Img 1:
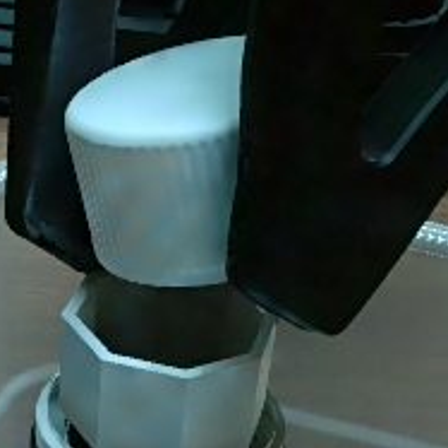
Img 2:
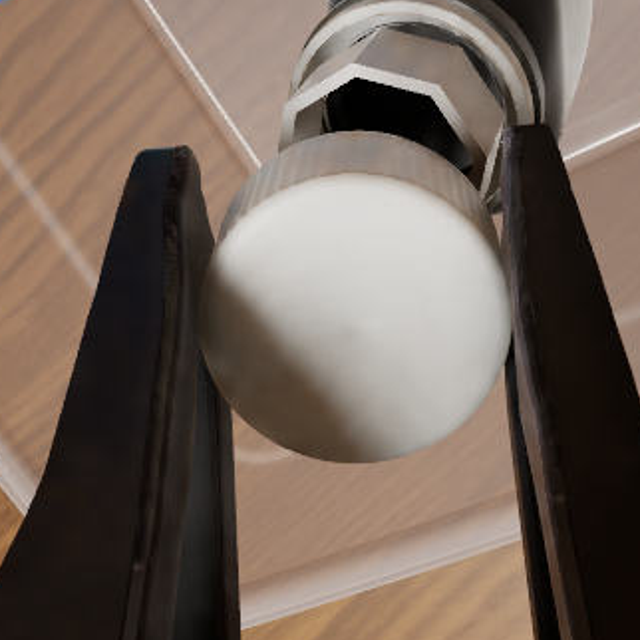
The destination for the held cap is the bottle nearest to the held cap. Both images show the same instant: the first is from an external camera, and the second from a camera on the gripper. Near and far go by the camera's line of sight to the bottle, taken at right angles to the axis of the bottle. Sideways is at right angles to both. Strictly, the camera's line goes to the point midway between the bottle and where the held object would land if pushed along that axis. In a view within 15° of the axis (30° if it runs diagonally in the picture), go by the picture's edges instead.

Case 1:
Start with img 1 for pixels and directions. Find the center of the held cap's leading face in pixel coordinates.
(226, 222)

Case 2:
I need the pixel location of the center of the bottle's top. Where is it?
(171, 314)

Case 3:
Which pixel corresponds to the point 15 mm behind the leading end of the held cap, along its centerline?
(199, 89)

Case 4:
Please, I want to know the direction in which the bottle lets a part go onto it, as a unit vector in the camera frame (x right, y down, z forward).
[-0.11, 0.76, 0.63]

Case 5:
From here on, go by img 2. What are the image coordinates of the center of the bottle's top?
(378, 170)

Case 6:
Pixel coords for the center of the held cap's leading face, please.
(359, 268)

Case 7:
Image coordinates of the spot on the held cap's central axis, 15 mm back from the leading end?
(357, 323)

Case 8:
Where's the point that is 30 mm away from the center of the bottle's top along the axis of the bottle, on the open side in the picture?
(292, 311)

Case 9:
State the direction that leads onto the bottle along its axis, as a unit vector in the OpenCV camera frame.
[0.18, -0.43, 0.88]

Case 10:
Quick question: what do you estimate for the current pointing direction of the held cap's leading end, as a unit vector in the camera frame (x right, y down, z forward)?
[-0.07, -0.29, 0.96]

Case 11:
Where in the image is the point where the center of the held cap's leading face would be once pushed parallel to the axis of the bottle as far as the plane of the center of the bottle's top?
(381, 228)

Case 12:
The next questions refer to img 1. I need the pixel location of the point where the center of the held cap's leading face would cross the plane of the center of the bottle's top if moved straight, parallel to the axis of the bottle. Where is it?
(217, 295)

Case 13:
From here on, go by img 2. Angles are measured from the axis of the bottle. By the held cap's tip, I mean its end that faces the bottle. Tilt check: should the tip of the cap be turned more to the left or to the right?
right

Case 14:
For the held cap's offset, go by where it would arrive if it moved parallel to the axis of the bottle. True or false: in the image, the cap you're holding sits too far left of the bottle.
False

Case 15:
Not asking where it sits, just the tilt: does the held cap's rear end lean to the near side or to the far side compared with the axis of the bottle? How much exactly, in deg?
Near side, 15 deg

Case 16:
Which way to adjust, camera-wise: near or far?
Near.

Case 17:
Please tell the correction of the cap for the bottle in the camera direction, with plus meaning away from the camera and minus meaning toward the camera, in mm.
-6.2 mm

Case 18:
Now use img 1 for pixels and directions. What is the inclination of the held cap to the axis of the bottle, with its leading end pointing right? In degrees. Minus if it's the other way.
17

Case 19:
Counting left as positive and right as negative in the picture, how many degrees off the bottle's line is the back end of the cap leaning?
17°
